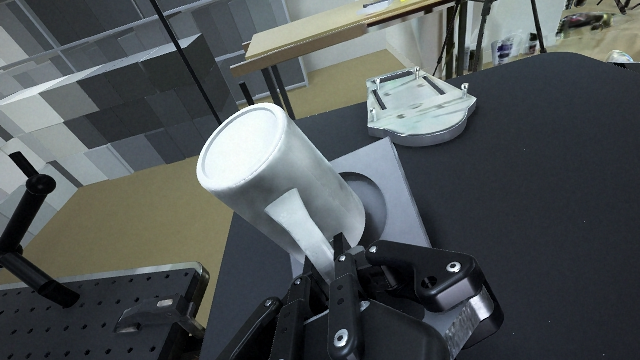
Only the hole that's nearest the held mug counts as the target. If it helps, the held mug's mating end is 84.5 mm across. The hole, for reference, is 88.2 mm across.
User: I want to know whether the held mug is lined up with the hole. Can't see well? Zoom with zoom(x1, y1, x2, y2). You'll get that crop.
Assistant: zoom(190, 60, 490, 360)
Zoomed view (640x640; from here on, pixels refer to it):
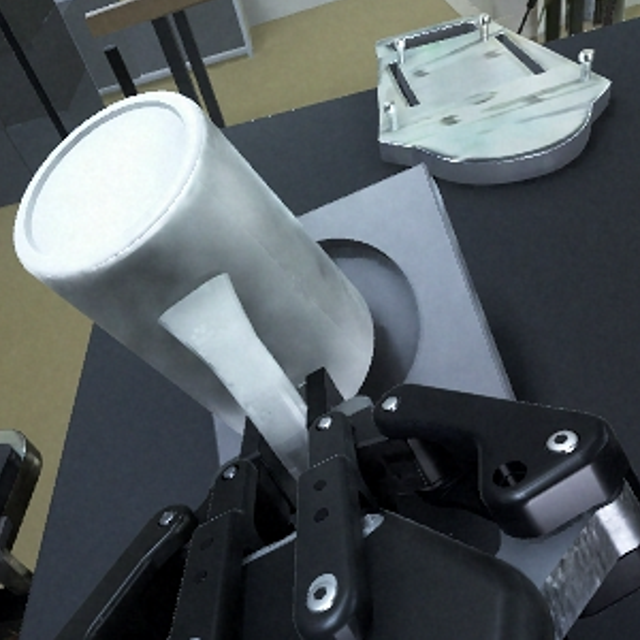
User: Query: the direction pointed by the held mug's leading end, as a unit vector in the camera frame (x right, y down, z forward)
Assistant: [0.44, 0.52, 0.73]
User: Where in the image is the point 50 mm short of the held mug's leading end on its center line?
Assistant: [231, 296]
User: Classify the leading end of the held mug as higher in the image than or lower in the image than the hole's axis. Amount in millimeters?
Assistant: Lower, 16.2 mm
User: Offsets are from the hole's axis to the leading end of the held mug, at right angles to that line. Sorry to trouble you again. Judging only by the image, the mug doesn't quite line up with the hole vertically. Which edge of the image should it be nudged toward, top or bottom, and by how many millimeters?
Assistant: Top, 16.2 mm
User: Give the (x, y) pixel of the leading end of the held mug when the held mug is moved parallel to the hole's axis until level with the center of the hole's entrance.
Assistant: [295, 352]
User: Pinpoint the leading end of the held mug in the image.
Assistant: [285, 348]
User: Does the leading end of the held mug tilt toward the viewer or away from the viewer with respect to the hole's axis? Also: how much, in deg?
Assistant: Toward, 6°
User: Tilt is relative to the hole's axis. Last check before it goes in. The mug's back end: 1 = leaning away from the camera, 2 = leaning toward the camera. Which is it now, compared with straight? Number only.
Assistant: 1
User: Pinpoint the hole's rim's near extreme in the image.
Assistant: [412, 365]
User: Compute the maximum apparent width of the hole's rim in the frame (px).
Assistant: 190 px
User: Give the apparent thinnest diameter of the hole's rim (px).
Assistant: 173 px
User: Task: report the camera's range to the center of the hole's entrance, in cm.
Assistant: 27.1 cm
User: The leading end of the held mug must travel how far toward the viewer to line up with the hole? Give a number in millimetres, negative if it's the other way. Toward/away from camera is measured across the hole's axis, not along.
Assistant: 8.8
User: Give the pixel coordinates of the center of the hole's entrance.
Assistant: [325, 327]
